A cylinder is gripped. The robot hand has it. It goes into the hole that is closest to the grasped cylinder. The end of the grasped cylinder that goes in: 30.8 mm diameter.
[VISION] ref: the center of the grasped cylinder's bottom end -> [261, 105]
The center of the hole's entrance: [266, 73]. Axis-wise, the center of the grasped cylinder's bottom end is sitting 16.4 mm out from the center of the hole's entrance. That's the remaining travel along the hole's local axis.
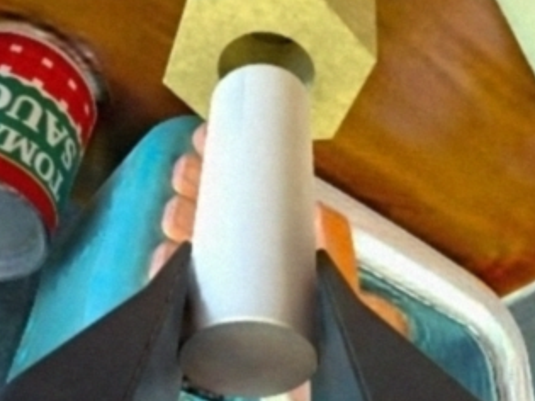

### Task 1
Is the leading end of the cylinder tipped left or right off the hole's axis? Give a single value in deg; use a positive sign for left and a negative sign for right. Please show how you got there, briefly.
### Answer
Leading end at [261, 105]
50 mm back along its center line: [258, 223]
If it were straight, that would be at [241, 229]
The difference has a component of 15.5 px right
At about 3.93 px/mm, that's 15.5 / 3.93 = 3.9 mm
Its back end leans asin(3.9 / 50) = 4° that way, so its leading end points left
Answer: 4
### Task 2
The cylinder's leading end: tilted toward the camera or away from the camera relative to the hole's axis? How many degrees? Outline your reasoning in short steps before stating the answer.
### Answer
If it were straight, the cylinder would be seen about 40° from end-on
It's seen about 36° from end-on
Its back end leans 40 - 36 = 4° toward the camera, so its leading end points away from the camera
Answer: away, 4°
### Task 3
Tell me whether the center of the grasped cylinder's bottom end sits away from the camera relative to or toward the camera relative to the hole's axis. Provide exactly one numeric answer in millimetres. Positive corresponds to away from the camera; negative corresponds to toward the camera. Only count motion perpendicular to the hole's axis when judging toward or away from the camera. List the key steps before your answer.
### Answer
Leading end at [261, 105], hole at [266, 73]
Gap along the axis ≈ 16.4 mm
Pushed straight in, it lands at [266, 72]
Its miss has a component of 0.7 px toward the camera
Scale that way ≈ 2.53 px/mm
Offset = 0.7 / 2.53 = 0.3 mm
Answer: -0.3
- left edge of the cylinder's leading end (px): [211, 99]
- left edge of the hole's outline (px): [217, 65]
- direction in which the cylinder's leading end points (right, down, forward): [0.01, -0.69, 0.72]
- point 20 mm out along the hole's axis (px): [259, 113]
